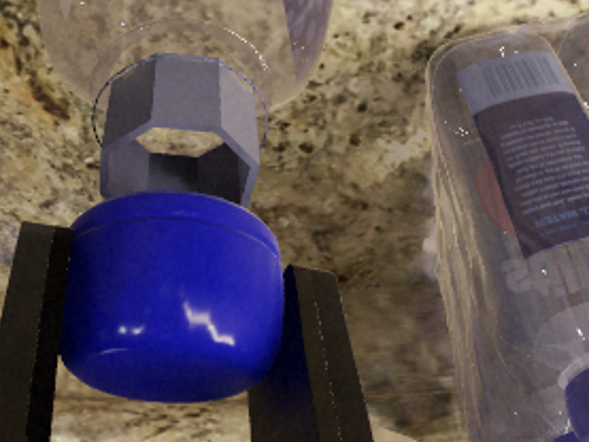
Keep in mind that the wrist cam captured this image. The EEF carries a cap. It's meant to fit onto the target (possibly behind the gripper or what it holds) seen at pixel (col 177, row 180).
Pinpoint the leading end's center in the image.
[171, 245]
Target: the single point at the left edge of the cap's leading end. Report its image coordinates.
[66, 239]
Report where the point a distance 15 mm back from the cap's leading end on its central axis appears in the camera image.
[166, 340]
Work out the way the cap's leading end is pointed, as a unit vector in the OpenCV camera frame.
[0.05, -0.80, 0.60]
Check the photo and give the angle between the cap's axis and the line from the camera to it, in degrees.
61°
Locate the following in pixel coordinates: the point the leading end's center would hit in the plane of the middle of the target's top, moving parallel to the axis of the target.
[175, 180]
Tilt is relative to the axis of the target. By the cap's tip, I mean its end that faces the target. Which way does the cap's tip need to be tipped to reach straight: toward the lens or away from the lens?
Away from the lens, by 8°.
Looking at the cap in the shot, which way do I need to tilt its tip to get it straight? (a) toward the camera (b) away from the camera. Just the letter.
b
